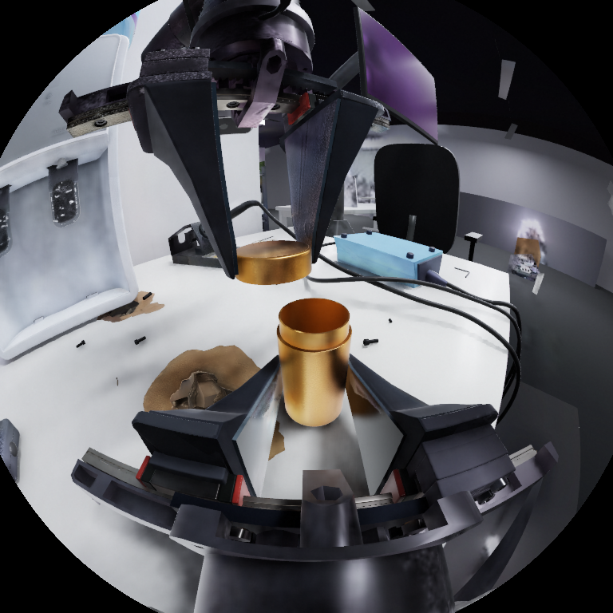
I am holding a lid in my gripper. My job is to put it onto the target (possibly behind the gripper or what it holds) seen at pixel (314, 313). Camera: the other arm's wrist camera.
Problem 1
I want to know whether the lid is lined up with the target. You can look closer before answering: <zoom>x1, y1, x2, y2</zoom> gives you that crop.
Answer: <zoom>180, 170, 390, 380</zoom>
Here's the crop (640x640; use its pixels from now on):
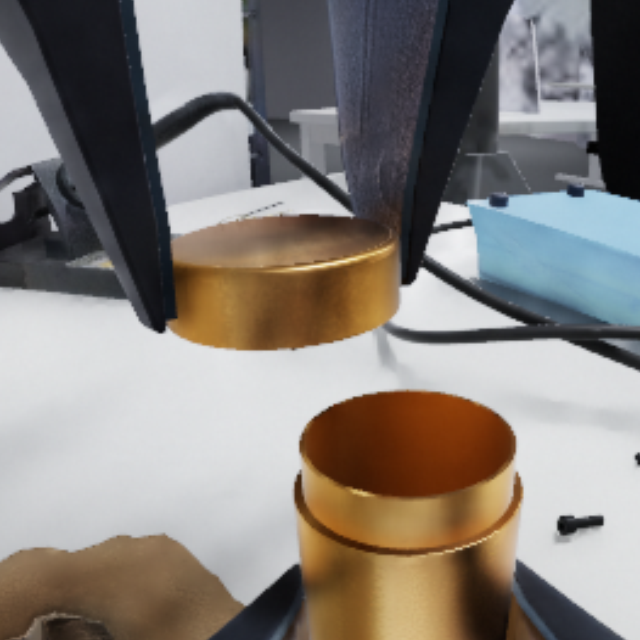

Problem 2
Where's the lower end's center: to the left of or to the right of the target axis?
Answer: Left

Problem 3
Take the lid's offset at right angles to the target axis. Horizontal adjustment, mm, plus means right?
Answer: 16.7 mm

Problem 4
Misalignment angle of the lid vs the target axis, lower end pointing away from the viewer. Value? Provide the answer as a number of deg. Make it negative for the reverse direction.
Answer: -1

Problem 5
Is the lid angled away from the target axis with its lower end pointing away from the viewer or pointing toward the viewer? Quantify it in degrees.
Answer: 1° toward

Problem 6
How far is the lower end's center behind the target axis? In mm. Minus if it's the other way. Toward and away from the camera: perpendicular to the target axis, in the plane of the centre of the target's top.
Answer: 10.3
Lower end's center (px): (283, 307)
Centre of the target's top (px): (408, 437)
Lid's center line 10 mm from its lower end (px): (278, 238)
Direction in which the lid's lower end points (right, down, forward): [0.02, 0.89, 0.46]
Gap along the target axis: 16.4 mm
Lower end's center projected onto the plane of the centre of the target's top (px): (291, 409)
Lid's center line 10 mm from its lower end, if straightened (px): (278, 239)
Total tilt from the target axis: 1°
